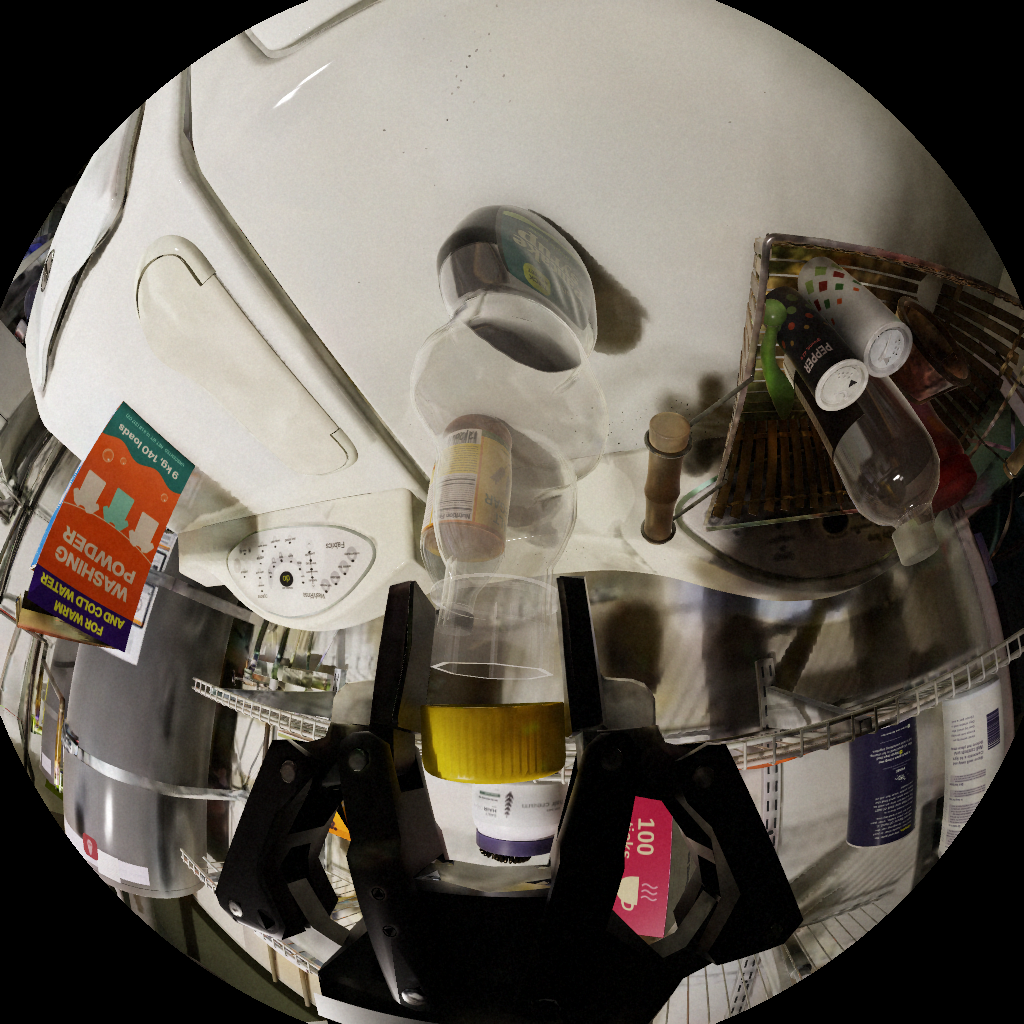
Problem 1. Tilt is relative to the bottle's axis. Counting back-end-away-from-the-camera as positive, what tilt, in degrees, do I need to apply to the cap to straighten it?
-3 degrees
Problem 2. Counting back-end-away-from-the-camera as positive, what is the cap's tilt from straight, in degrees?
3 degrees
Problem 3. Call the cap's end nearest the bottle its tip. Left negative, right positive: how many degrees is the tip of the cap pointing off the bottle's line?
-5°
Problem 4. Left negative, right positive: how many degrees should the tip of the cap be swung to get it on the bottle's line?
5°
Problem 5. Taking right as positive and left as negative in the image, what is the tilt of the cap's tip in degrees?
-5°
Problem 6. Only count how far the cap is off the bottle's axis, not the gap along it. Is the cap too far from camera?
Yes
